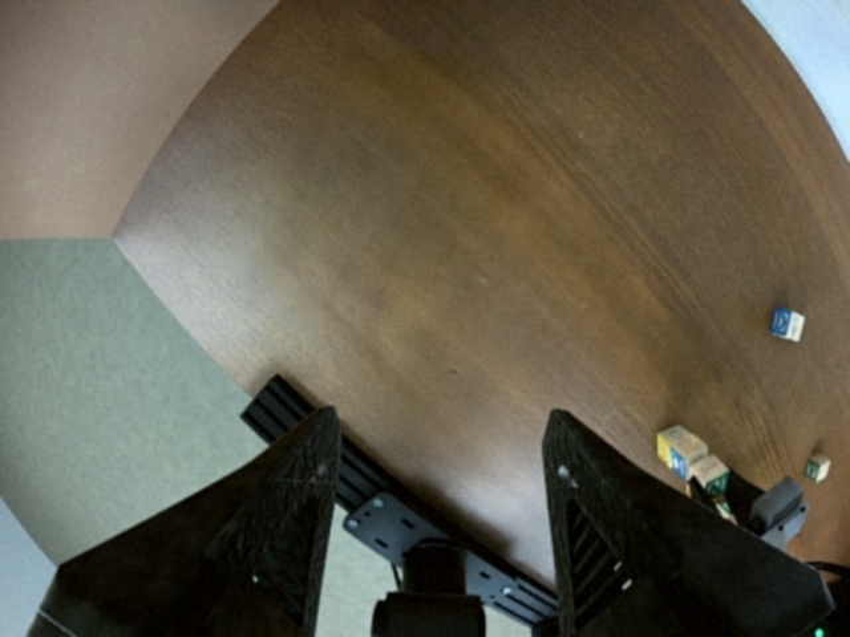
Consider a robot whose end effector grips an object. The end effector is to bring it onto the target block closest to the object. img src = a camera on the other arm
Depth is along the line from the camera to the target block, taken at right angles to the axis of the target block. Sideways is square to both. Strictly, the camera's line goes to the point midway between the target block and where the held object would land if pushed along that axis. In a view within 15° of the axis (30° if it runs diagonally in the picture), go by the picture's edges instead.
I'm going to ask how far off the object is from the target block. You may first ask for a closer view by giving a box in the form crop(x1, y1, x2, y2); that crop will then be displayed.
crop(620, 400, 760, 540)
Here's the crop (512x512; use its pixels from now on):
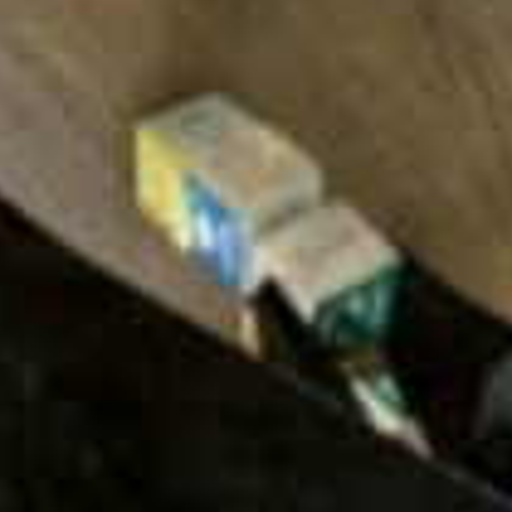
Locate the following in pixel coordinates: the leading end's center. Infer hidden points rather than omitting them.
[292, 258]
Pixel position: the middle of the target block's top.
[282, 234]
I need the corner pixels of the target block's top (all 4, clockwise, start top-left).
[233, 218], [322, 166], [328, 249], [241, 301]
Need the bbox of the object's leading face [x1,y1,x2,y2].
[243, 195, 341, 319]
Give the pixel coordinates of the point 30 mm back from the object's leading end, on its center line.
[352, 323]
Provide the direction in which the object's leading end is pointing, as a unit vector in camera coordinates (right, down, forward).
[-0.01, -0.27, 0.96]
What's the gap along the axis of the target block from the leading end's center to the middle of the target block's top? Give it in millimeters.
5 mm
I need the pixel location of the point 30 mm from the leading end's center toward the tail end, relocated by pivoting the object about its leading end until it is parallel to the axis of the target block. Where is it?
[352, 313]
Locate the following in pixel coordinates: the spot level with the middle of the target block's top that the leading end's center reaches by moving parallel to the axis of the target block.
[283, 250]
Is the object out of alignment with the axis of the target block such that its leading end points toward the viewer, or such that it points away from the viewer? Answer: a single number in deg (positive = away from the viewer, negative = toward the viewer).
-6
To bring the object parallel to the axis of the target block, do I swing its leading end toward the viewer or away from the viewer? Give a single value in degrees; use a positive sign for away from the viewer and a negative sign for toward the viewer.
6
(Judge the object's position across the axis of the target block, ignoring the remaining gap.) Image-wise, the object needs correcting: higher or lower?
Higher
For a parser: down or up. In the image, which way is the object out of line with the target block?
down
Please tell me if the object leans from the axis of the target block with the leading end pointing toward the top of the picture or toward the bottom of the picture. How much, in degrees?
up, 3 deg
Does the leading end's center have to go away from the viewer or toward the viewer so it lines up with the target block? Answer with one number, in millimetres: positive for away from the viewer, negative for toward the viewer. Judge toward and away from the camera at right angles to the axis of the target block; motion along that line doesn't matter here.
-5
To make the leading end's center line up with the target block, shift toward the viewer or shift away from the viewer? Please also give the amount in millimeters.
toward, 5 mm
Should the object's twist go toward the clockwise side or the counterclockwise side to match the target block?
counterclockwise
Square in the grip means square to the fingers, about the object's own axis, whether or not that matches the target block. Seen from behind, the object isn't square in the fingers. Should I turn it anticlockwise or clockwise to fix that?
anticlockwise
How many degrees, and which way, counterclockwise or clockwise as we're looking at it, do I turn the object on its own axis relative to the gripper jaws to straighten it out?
7 degrees counterclockwise
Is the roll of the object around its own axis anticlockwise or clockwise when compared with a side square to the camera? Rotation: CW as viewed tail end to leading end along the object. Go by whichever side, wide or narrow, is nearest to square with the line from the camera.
clockwise
